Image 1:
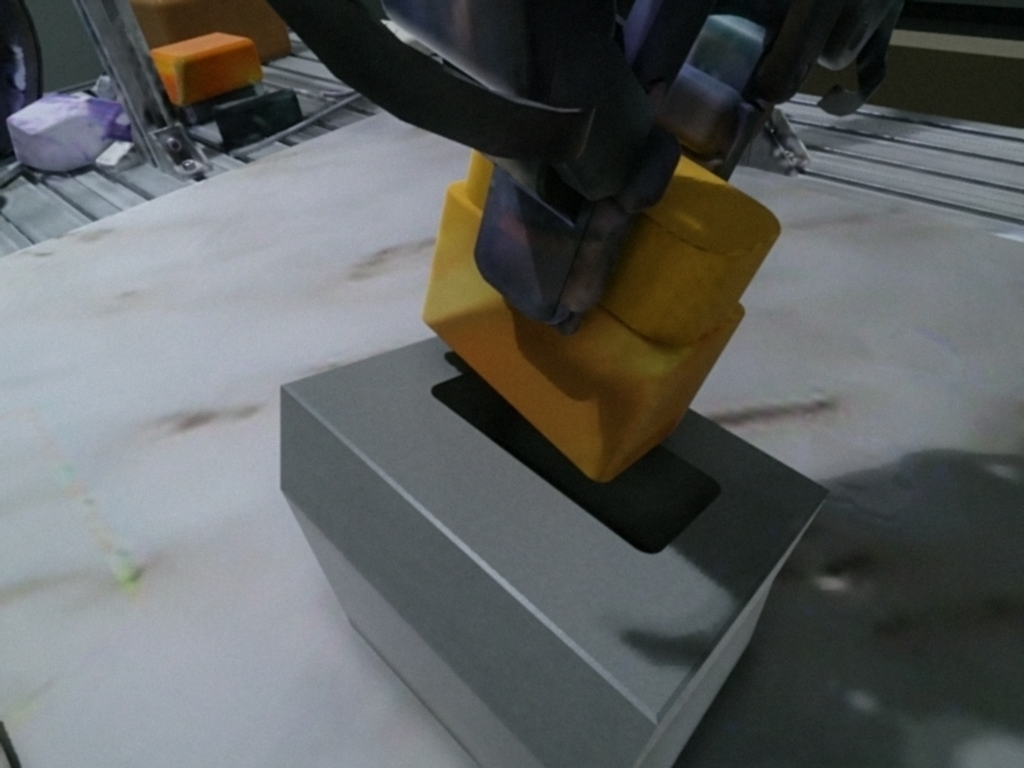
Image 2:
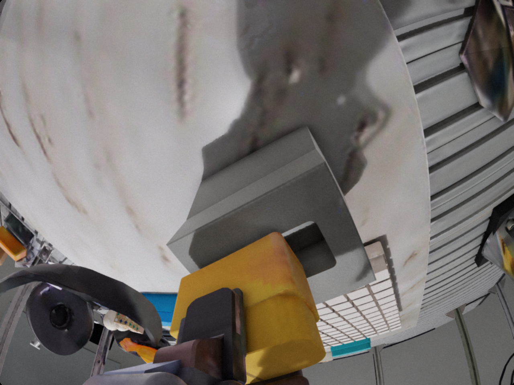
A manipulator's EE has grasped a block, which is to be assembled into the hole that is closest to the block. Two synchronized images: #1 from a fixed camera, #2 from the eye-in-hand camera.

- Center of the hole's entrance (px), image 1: [571, 436]
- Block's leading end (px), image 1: [545, 369]
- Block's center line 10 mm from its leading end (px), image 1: [556, 340]
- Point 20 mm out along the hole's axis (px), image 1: [594, 365]
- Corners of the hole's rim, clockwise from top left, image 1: [423, 389], [516, 353], [727, 487], [651, 560]
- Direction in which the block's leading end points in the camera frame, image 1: [-0.23, 0.69, 0.69]
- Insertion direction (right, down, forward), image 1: [-0.20, 0.82, 0.53]
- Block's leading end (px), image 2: [240, 276]
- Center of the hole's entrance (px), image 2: [272, 266]
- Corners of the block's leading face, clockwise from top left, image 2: [178, 279], [278, 228], [304, 268], [212, 309]
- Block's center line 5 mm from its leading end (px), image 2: [240, 282]
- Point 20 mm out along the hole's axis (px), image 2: [270, 292]
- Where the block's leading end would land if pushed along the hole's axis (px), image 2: [242, 267]
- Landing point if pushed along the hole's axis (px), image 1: [538, 394]
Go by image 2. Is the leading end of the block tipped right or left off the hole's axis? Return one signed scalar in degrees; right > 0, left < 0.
-11.8
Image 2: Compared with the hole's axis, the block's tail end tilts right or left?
Right
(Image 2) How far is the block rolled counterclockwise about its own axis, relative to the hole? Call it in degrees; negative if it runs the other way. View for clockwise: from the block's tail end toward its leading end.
-1.2
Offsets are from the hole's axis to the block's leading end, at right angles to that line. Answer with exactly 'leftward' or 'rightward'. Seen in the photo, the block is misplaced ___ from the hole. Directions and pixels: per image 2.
leftward
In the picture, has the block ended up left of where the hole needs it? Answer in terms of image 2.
Yes
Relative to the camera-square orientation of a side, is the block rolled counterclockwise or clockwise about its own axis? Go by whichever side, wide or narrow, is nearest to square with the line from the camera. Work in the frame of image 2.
Counterclockwise
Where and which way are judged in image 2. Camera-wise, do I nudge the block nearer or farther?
nearer
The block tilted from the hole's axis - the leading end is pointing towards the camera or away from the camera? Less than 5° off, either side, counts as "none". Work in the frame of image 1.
Away
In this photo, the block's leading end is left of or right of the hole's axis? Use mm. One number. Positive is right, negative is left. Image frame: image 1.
-11
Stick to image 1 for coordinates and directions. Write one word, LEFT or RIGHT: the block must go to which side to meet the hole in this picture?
RIGHT
